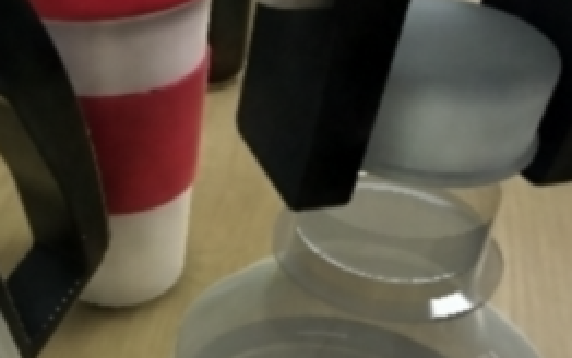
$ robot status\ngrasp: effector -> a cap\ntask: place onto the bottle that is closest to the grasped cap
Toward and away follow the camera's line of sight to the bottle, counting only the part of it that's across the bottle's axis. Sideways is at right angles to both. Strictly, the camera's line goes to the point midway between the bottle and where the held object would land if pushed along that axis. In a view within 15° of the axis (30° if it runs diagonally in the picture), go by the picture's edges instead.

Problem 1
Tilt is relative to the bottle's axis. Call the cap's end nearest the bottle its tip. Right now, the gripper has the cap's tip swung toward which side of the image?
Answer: Left
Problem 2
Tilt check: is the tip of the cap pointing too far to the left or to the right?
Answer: left
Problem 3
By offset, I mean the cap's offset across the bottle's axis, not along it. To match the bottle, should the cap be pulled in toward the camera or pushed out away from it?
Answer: Pulled in
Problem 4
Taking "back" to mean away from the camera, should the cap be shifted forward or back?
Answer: forward
